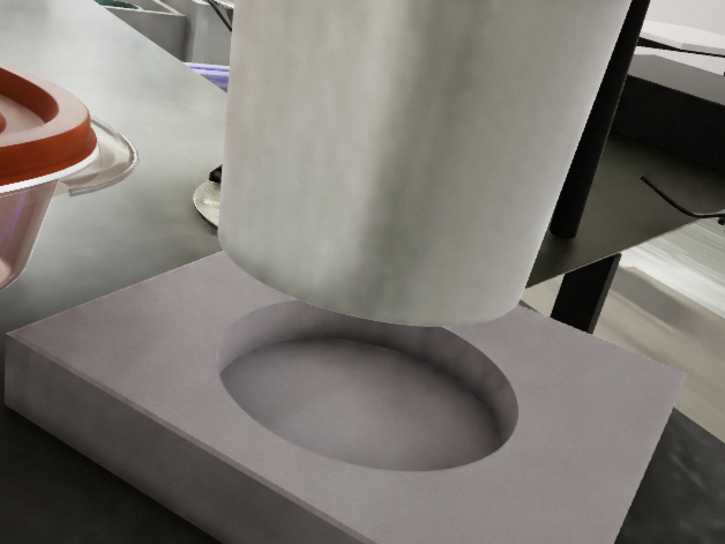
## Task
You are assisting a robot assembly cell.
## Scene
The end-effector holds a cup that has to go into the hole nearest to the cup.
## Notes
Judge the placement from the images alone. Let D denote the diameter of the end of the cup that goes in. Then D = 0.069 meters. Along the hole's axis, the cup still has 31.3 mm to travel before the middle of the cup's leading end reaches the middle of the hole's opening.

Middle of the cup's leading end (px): (369, 261)
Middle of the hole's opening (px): (369, 371)
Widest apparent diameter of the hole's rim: 309 px
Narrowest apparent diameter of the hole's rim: 160 px
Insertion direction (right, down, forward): [-0.20, 0.89, 0.41]
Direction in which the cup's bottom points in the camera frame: [-0.20, 0.92, 0.35]
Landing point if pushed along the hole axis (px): (343, 380)
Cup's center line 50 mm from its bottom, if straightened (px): (421, 32)
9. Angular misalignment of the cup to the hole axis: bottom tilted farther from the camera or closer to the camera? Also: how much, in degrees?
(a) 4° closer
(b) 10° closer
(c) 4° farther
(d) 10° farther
a
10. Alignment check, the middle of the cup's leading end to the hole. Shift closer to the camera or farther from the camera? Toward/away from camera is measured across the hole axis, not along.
Farther
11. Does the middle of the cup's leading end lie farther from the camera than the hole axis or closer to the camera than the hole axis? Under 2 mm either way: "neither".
Closer
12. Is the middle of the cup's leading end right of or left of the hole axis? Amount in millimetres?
Left, 6 mm
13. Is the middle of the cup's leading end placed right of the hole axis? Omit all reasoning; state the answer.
No
